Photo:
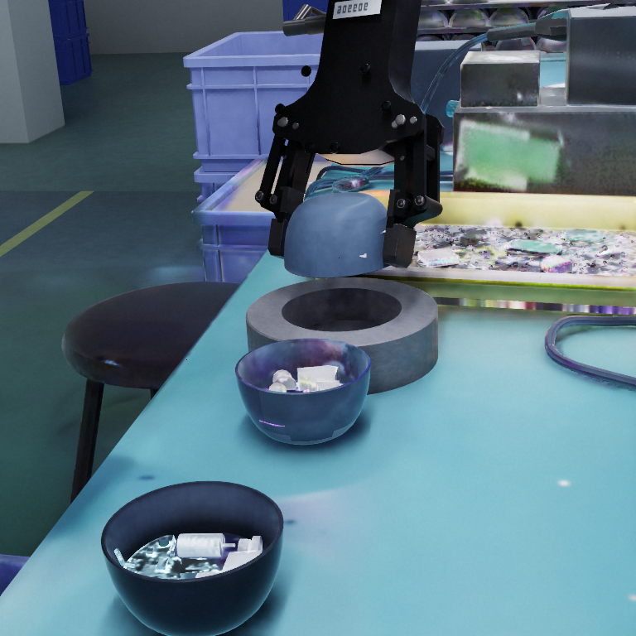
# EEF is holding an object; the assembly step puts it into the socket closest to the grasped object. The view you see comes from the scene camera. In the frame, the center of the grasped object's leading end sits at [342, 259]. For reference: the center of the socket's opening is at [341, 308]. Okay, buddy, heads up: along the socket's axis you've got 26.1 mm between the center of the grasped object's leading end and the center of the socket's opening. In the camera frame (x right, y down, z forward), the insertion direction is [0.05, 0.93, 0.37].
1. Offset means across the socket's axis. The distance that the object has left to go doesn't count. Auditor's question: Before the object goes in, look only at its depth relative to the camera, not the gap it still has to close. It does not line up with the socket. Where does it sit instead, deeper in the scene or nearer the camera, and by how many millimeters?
Deeper in the scene, 3 mm

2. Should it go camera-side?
Yes.
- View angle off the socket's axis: 69°

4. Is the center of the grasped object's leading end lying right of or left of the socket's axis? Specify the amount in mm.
Right, 2 mm
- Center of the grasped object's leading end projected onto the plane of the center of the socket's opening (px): [344, 306]

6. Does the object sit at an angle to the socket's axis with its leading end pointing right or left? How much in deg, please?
Right, 4°

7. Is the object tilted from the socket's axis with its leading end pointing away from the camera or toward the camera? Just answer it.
Toward

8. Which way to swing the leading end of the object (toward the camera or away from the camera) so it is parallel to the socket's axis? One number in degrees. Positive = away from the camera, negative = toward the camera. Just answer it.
2
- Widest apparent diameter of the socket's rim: 120 px
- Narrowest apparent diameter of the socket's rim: 43 px
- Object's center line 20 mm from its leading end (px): [339, 222]
